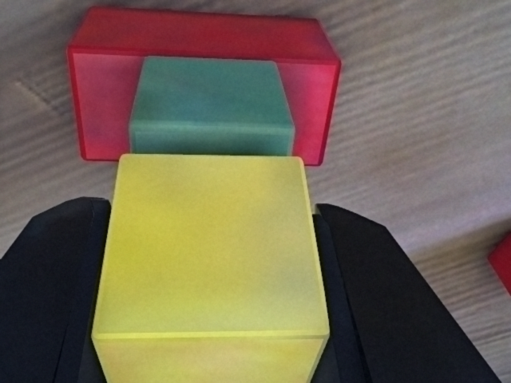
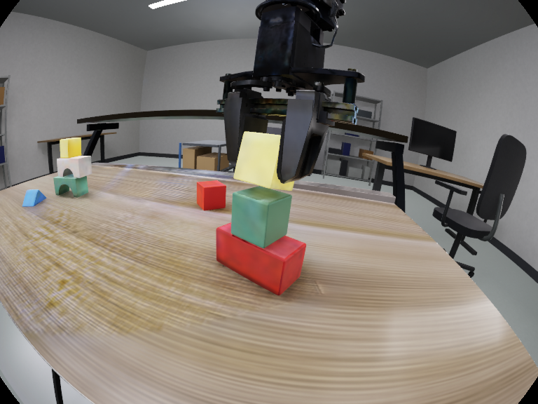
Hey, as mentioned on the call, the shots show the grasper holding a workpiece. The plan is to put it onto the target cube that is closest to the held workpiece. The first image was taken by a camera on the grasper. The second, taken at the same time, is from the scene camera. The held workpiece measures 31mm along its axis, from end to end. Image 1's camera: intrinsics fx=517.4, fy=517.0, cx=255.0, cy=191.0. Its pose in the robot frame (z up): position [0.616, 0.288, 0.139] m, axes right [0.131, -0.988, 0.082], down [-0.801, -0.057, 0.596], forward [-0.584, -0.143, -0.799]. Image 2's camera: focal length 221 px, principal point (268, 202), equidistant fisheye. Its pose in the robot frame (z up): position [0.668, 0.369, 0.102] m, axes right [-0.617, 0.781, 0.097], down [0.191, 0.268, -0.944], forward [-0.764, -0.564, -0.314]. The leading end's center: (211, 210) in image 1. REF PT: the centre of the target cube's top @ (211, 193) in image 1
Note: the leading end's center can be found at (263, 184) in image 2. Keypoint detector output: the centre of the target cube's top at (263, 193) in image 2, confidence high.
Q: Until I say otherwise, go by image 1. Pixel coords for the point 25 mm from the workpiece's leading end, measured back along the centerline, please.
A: (211, 343)
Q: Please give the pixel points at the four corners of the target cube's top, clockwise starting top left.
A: (126, 122), (297, 127), (279, 251), (137, 251)
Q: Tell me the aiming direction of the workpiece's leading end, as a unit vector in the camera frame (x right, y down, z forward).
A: [-0.06, -0.76, 0.65]
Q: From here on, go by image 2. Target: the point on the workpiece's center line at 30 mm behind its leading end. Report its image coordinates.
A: (273, 139)
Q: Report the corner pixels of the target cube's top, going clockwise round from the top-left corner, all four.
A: (231, 191), (259, 185), (293, 194), (268, 203)
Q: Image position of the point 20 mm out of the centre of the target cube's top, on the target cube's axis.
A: (266, 163)
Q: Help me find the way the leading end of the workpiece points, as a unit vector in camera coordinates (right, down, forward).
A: [-0.22, 0.96, 0.14]
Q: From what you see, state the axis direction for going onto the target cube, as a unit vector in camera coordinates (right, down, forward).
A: [-0.10, 0.94, 0.31]
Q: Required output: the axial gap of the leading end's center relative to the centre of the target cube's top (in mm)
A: 6 mm
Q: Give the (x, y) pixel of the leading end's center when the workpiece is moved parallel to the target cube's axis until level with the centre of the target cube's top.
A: (262, 193)
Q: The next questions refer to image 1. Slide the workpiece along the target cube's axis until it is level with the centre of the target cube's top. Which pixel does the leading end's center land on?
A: (211, 190)
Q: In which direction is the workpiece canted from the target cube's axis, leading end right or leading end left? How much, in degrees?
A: right, 1°
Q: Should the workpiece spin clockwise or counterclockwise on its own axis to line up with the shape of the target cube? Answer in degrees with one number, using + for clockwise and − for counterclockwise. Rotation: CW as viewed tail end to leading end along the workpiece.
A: +1
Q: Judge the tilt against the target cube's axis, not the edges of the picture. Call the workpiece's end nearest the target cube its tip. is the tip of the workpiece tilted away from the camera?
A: no
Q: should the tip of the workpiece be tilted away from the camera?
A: yes
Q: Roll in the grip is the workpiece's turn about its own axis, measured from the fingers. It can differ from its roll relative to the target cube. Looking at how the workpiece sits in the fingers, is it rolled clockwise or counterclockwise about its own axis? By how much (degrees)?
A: 0°
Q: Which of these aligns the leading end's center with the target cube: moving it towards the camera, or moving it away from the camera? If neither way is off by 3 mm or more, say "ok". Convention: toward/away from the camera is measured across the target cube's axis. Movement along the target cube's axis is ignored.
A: ok
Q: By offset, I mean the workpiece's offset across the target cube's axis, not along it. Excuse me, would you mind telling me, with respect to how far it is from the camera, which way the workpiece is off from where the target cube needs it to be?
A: Too near the camera
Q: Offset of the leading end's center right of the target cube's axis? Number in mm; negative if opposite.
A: 0
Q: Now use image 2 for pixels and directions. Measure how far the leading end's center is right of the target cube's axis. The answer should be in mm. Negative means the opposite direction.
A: 0
